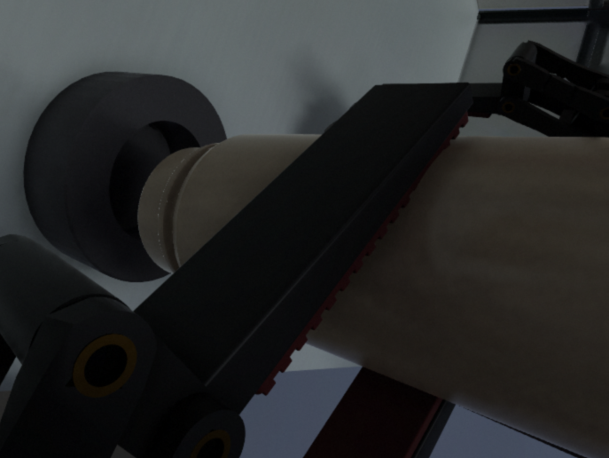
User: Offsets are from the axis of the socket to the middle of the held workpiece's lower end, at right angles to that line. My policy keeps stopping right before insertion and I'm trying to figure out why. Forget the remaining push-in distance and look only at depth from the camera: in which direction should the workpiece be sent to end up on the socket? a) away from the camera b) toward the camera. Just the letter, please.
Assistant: a

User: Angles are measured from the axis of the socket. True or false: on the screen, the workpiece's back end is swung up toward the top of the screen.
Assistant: True

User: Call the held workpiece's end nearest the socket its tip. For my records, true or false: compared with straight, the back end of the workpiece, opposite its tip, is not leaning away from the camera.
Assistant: True

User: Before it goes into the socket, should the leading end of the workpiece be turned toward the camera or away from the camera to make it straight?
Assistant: toward

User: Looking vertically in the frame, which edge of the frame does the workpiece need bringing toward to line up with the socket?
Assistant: The top edge

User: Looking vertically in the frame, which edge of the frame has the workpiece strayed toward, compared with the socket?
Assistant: The bottom edge

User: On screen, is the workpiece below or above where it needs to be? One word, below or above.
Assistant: below
